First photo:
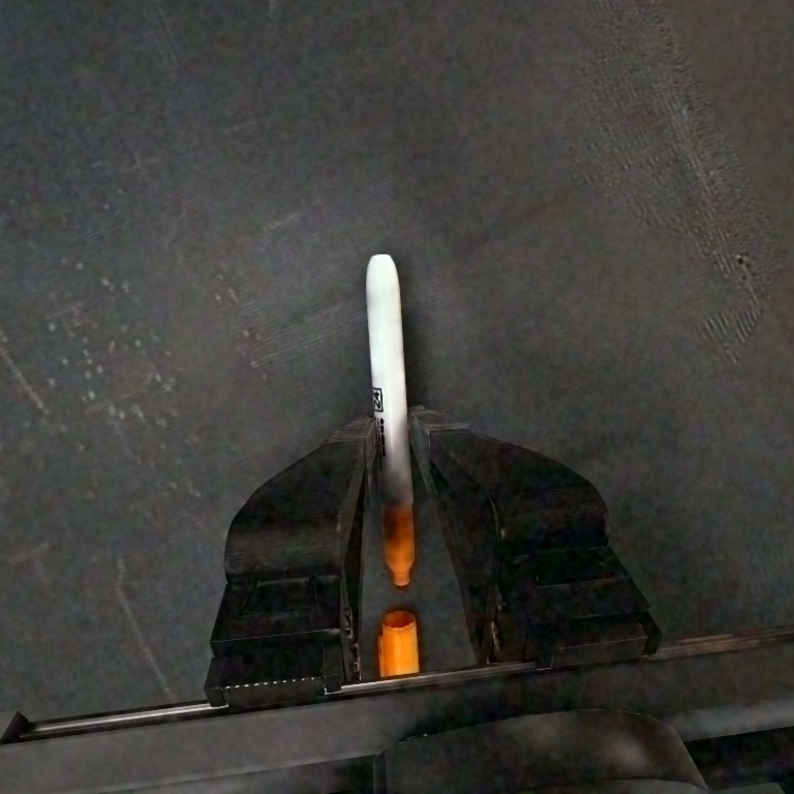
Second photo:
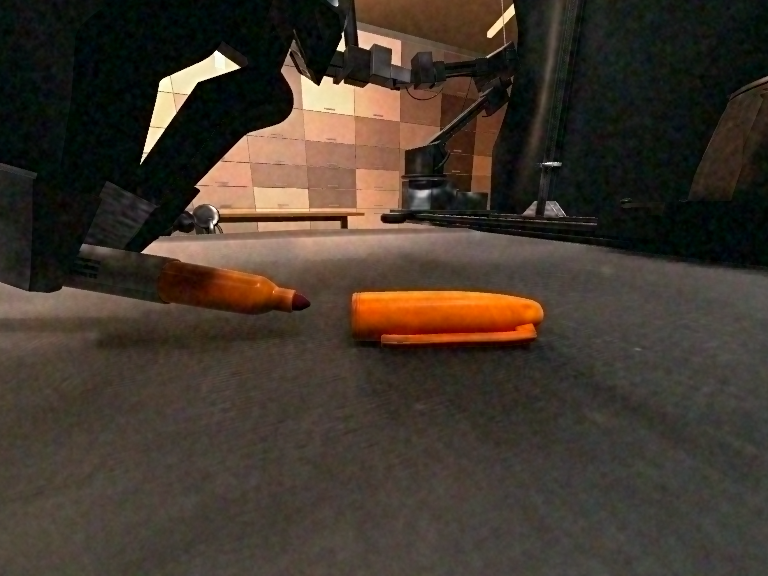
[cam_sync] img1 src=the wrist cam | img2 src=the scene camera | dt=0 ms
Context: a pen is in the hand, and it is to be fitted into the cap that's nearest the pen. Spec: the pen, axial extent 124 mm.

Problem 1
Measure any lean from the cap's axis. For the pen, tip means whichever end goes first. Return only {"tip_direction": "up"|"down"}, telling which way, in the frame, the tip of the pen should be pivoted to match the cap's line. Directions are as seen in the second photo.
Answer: {"tip_direction": "up"}
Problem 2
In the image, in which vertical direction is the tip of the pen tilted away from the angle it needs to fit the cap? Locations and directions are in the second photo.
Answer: Down
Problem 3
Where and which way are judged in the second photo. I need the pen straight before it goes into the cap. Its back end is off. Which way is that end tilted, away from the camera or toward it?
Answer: Toward the camera.
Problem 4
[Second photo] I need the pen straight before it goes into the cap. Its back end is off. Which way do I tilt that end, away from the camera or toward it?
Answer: Away from the camera.
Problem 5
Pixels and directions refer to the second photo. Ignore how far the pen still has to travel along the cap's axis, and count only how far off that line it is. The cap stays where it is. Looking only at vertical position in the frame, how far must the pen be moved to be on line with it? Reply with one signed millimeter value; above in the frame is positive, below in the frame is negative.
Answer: -3 mm
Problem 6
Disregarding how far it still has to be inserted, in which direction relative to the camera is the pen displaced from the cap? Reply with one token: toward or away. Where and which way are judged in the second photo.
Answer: away
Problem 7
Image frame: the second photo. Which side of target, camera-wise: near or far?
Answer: Far.
